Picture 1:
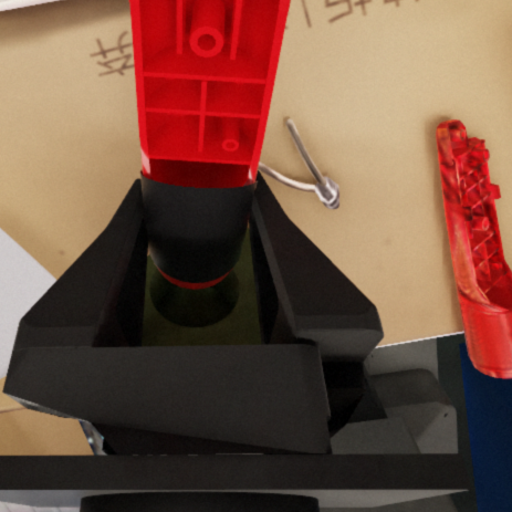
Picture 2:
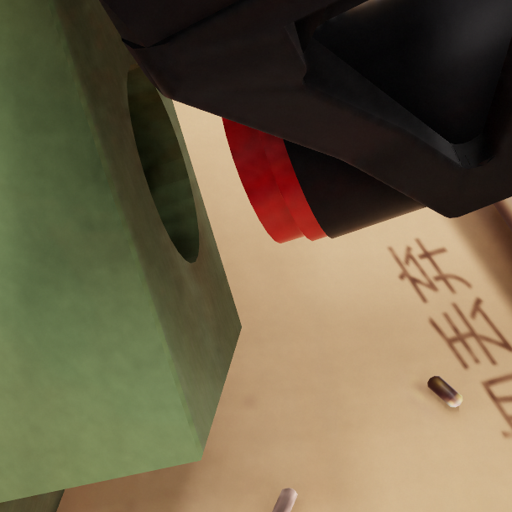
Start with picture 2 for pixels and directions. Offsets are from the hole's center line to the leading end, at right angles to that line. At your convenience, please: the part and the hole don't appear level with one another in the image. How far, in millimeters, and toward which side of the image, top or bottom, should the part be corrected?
Toward the top, 4.5 mm

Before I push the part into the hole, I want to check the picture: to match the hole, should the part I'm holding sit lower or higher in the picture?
higher

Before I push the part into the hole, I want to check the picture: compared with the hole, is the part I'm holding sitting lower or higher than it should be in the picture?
lower

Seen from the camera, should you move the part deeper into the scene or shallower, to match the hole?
Shallower

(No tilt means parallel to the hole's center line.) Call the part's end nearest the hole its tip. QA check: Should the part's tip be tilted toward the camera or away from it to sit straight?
The tip should be tilted 6° toward the camera.

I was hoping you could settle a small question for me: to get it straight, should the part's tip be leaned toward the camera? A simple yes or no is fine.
Yes

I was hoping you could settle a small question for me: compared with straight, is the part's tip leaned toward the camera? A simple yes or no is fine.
No

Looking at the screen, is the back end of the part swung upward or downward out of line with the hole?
upward
